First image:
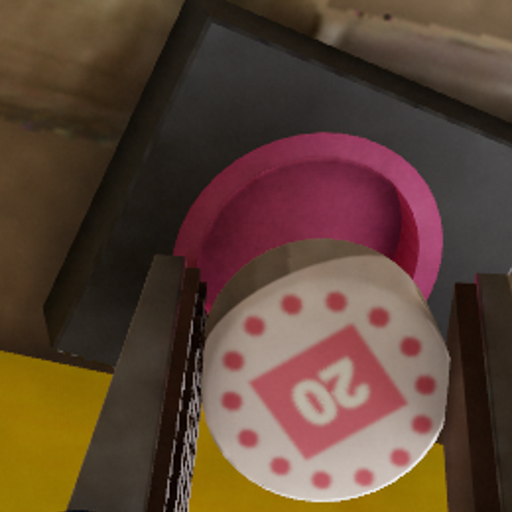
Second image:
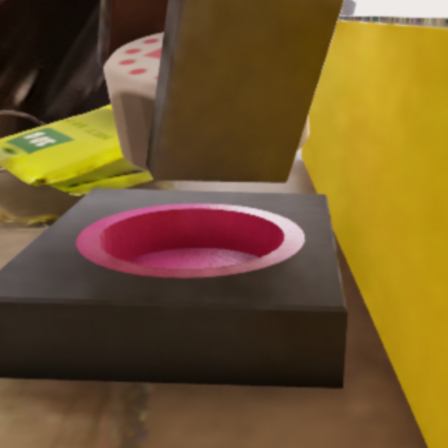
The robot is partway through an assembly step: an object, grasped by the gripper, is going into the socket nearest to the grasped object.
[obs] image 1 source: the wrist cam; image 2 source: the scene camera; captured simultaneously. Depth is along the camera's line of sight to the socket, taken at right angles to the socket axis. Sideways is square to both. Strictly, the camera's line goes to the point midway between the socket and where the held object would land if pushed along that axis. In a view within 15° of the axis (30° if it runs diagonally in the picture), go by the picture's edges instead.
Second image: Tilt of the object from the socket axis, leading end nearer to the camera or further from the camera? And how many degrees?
Further, 13 deg

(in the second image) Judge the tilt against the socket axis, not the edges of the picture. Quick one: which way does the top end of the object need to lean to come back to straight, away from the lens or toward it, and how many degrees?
Away from the lens, 13°

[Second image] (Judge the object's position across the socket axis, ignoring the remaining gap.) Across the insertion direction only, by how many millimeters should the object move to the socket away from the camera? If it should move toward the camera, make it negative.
+2 mm

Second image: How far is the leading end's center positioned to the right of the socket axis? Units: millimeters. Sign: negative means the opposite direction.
+5

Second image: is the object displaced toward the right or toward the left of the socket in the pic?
toward the right

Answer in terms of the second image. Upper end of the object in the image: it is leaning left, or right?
left
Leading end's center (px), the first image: (319, 350)
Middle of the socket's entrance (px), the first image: (309, 262)
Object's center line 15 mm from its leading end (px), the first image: (328, 391)
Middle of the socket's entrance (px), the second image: (193, 234)
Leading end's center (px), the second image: (215, 135)
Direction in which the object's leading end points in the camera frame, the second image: [0.05, 0.84, 0.54]
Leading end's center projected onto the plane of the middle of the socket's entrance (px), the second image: (216, 238)
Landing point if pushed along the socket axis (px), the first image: (287, 284)
